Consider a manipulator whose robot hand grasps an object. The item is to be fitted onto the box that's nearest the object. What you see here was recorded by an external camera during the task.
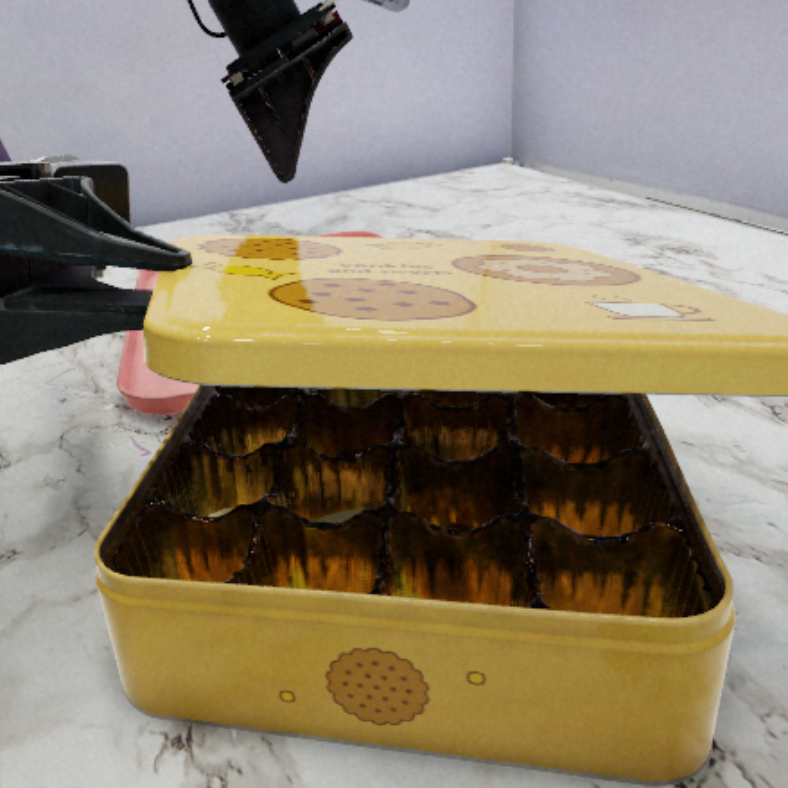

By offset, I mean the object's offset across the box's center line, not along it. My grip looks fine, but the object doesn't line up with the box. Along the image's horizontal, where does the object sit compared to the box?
To the right of it.

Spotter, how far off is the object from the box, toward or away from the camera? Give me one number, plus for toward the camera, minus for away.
-11.0 mm

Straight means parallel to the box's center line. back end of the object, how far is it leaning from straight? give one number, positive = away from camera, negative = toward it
+8.4°

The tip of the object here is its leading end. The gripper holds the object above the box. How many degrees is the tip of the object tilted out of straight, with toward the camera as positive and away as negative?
+8.4°

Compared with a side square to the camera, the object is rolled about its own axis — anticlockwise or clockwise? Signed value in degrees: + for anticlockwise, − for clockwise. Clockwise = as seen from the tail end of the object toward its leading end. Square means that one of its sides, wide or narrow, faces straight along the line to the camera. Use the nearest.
+15.9

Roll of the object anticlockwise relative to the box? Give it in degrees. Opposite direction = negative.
+16.9

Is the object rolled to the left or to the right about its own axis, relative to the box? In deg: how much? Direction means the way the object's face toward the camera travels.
right, 16.9°
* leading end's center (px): (417, 308)
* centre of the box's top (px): (393, 435)
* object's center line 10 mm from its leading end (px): (420, 280)
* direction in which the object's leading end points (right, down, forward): [-0.02, 0.95, 0.32]
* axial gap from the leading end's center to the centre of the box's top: 45.8 mm
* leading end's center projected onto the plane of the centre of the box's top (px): (420, 420)
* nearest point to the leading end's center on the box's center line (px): (388, 321)
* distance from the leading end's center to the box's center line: 14.7 mm
